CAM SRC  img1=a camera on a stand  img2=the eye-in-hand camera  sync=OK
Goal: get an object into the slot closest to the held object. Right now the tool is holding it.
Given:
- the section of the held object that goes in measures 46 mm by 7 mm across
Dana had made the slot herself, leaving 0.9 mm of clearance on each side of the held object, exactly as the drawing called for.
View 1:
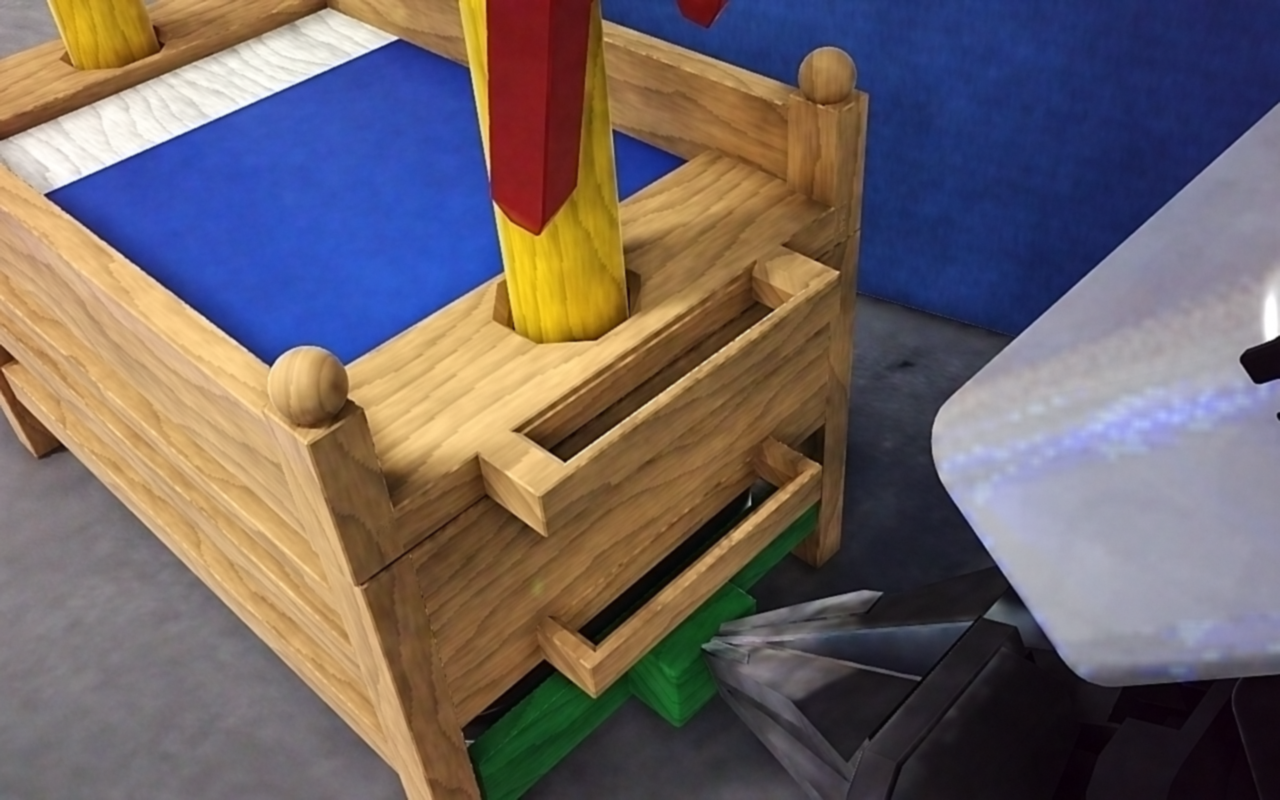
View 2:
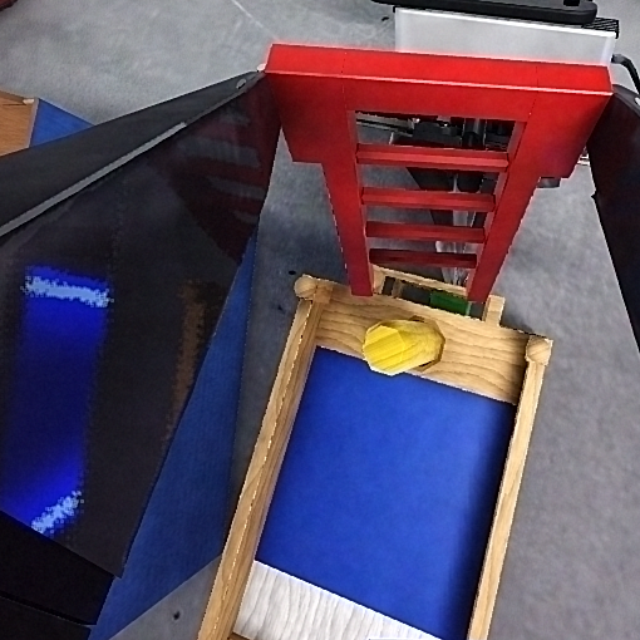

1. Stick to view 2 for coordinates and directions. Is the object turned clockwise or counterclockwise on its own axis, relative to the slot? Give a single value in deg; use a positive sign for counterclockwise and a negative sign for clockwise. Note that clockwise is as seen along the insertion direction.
14
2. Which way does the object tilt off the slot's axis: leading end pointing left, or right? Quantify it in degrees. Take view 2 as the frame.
left, 13°
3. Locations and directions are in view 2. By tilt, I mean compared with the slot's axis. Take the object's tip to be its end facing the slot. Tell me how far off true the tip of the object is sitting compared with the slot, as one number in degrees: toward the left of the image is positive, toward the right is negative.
13°
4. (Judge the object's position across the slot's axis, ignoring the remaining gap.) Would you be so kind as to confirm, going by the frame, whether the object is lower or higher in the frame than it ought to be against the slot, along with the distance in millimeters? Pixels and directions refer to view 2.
Lower, 2.4 mm
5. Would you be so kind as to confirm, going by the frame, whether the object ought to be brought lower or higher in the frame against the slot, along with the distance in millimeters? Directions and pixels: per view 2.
Higher, 2.4 mm
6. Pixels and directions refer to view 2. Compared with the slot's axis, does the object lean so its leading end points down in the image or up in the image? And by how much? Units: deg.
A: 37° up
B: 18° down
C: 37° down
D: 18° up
B
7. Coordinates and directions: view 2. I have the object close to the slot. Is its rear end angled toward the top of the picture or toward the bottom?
Top
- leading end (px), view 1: (622, 110)
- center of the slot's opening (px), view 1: (668, 352)
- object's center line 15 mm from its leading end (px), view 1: (634, 15)
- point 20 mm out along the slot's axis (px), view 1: (660, 233)
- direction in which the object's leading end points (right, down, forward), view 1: [-0.10, 0.48, 0.87]
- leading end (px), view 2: (419, 294)
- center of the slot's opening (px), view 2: (430, 295)
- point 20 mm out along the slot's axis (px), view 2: (421, 292)
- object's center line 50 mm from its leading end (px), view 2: (426, 222)
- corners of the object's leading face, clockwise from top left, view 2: (358, 285), (480, 291), (481, 304), (356, 297)
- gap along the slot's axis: 38.5 mm
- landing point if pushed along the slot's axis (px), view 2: (437, 301)
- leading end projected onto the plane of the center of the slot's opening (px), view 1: (643, 359)
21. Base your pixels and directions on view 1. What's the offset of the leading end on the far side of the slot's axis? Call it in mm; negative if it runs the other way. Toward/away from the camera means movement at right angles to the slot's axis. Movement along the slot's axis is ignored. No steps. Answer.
-1.1
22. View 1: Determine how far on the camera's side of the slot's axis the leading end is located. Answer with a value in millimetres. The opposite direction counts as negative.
1.1
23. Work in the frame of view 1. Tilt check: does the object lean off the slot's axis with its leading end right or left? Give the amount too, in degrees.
left, 8°
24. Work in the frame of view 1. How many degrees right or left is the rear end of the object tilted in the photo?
8° right.
